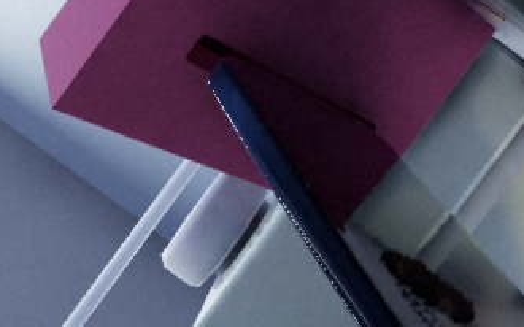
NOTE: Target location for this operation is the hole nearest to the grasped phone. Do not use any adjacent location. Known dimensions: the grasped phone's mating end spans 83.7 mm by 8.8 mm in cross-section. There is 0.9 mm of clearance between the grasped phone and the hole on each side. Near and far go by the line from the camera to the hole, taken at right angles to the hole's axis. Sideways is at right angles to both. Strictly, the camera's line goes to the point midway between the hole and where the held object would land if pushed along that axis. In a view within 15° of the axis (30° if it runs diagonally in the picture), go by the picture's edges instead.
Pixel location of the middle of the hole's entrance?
(292, 97)

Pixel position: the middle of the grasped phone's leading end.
(296, 100)

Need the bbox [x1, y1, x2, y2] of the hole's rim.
[183, 32, 378, 147]

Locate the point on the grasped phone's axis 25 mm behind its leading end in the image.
(330, 143)

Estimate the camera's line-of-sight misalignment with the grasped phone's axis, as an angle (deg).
43

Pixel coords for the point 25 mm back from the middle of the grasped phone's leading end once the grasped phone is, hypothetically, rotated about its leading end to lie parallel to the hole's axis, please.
(329, 141)

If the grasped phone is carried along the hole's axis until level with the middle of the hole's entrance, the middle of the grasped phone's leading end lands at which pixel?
(293, 96)

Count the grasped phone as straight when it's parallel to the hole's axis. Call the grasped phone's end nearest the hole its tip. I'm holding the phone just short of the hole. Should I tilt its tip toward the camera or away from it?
Away from the camera.

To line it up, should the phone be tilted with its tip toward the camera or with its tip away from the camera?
Tilt it 3° with its tip away from the camera.

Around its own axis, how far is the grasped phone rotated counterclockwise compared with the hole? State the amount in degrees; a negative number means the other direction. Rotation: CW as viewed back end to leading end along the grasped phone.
0
